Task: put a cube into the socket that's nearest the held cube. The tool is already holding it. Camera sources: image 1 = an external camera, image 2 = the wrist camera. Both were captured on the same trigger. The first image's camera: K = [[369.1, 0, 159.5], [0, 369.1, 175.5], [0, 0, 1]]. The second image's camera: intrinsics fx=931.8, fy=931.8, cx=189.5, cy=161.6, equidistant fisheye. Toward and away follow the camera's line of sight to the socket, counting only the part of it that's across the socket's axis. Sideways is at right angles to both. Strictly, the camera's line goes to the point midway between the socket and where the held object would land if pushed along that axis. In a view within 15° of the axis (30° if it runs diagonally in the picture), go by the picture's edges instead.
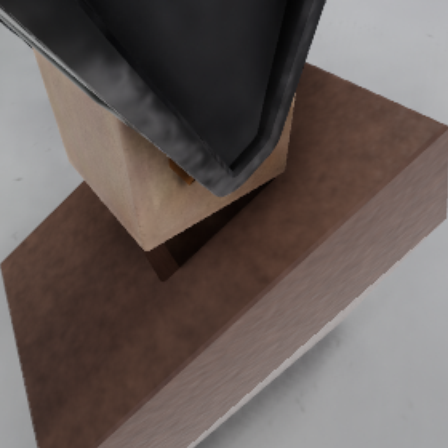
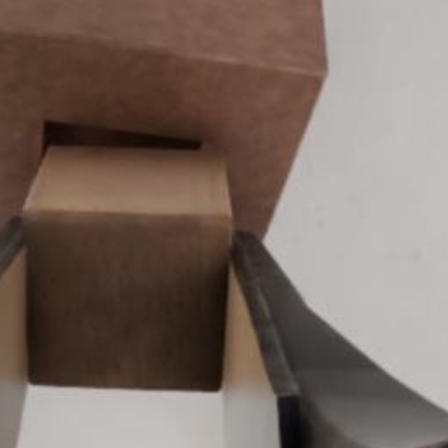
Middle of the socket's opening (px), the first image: (181, 179)
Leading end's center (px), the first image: (170, 167)
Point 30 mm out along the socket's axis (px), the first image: (88, 92)
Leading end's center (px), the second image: (133, 227)
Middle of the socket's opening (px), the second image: (116, 187)
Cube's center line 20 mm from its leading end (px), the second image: (128, 276)
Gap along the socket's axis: 9 mm
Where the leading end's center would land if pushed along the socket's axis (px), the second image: (137, 188)
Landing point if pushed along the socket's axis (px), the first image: (191, 187)
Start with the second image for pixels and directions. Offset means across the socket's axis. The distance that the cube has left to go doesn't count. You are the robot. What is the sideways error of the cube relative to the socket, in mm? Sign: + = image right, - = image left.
+4 mm
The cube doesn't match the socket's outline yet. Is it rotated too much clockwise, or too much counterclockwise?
It's rotated too much counterclockwise.
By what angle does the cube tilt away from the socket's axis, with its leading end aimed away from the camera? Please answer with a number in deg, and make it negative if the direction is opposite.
31
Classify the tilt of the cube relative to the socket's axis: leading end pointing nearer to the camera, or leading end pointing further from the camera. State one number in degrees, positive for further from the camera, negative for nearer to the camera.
31
